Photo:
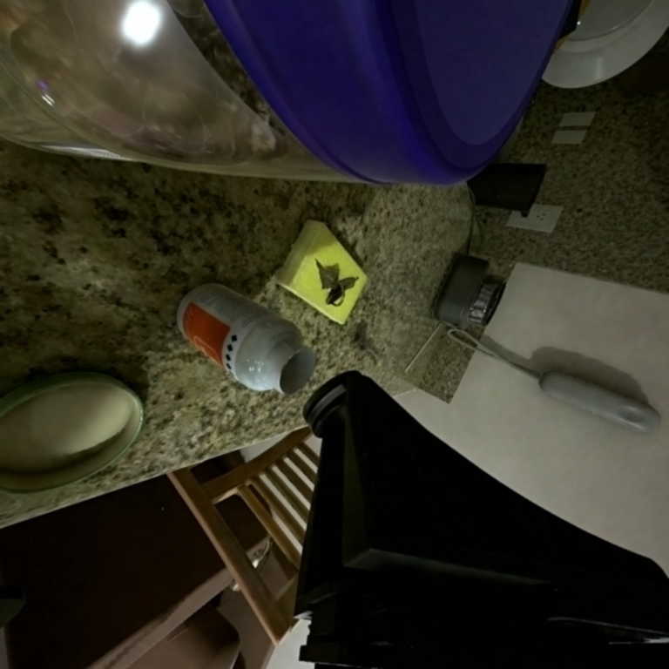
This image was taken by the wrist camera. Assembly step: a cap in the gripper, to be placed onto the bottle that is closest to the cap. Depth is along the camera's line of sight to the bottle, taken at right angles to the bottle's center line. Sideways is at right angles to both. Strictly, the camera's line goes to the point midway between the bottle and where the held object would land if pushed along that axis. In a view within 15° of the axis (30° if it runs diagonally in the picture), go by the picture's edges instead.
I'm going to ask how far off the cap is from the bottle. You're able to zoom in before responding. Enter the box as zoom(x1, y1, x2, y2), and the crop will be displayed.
zoom(270, 320, 410, 460)
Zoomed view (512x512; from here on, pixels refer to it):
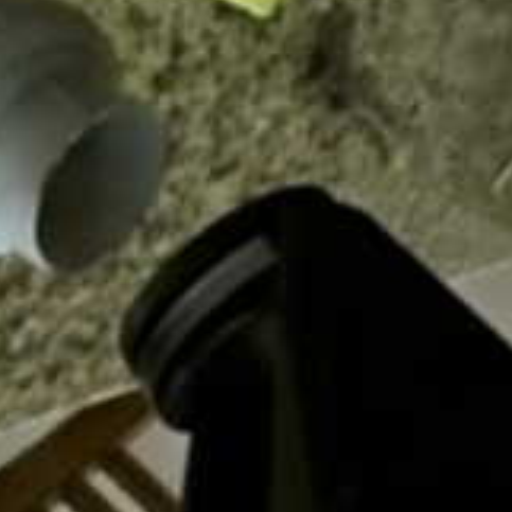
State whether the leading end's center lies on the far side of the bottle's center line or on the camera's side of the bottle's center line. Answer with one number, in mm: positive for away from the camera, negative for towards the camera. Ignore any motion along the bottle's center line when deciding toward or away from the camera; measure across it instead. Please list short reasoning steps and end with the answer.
Leading end at (230, 275), bottle at (104, 190)
Gap along the axis ≈ 24.6 mm
Pushed straight on, it lands at (118, 203)
Its miss has a component of 18.4 px away from the camera
Scale that way ≈ 3.37 px/mm
Offset = 18.4 / 3.37 = 5.5 mm
Final answer: 5.5
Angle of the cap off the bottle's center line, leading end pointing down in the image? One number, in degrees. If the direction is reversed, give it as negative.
-19
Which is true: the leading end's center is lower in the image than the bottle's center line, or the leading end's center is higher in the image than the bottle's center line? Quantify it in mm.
0.5 mm lower
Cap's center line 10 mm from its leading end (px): (267, 326)
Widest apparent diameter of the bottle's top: 198 px
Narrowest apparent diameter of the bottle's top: 110 px
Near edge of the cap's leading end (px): (179, 245)
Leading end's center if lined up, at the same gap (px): (218, 264)
